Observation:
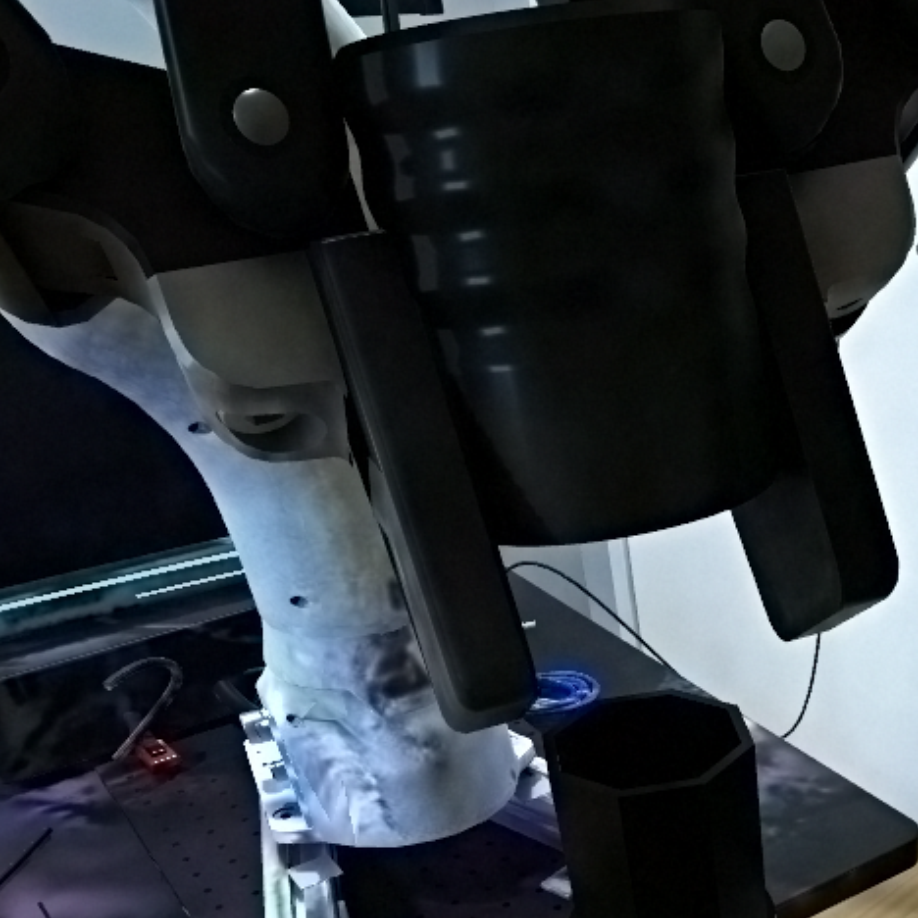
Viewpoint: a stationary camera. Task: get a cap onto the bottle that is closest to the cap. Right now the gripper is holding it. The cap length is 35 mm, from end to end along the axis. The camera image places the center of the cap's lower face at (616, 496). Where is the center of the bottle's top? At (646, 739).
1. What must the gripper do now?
Tilt the cap's top 4° right and 5° to the near side, pivoting on its lower end. Shift the cap 0.8 cm to the far side. Then push it straight on.
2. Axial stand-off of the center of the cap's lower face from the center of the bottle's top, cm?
3.0 cm
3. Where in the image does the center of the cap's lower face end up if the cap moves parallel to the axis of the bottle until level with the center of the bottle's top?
(654, 773)
